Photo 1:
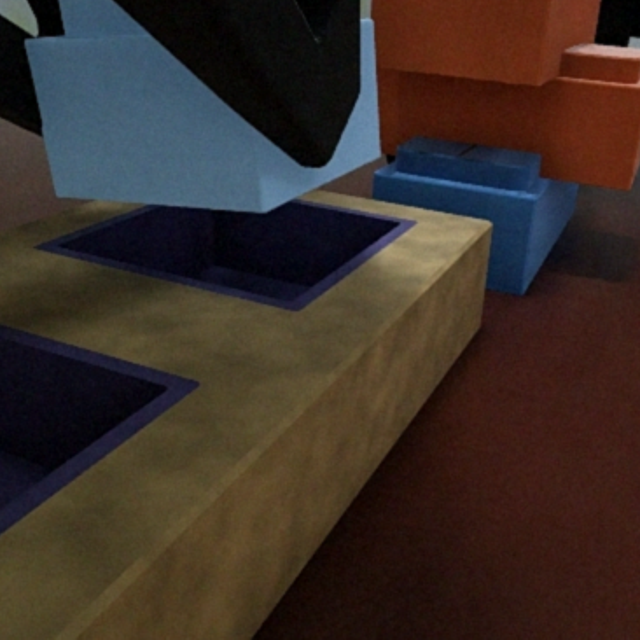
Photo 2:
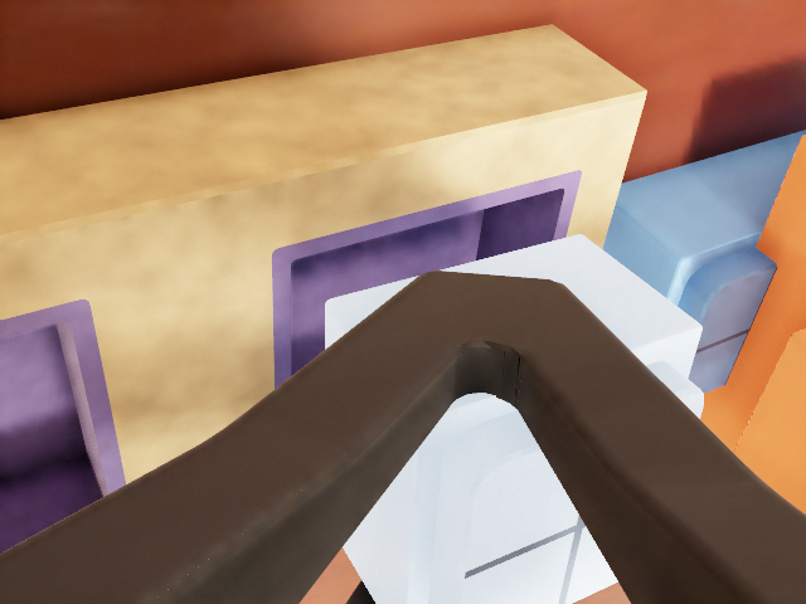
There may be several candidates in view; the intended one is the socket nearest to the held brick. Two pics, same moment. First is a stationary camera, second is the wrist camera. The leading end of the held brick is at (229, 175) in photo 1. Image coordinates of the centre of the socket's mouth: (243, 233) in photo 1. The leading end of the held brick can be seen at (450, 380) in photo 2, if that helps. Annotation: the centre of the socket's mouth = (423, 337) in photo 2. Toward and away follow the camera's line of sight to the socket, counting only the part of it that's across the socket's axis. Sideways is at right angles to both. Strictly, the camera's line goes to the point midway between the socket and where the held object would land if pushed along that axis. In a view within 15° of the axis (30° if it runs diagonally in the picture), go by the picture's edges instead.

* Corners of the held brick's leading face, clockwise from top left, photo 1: (54, 197), (205, 149), (381, 156), (264, 213)
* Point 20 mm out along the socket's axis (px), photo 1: (241, 90)
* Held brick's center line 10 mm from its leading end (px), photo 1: (220, 101)
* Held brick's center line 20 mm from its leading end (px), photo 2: (554, 498)
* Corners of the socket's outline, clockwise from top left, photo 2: (290, 260), (565, 187), (516, 391), (291, 476)
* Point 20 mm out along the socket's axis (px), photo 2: (514, 454)
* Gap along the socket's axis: 8.6 mm
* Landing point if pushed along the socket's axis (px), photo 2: (414, 333)
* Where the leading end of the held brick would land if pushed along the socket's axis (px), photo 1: (230, 234)
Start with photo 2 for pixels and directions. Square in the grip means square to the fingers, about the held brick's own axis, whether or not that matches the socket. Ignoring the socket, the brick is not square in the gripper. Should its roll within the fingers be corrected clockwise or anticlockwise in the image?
Anticlockwise
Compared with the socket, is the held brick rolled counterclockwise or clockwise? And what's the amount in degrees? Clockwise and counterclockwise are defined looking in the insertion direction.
Clockwise, 1°
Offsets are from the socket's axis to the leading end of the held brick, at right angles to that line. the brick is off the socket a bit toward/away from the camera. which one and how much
toward, 1.8 mm
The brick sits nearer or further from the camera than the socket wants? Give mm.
Nearer, 1.8 mm.
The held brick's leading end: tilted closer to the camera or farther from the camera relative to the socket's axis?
Farther
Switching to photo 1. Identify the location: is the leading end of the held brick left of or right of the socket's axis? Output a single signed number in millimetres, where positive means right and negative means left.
-1.8
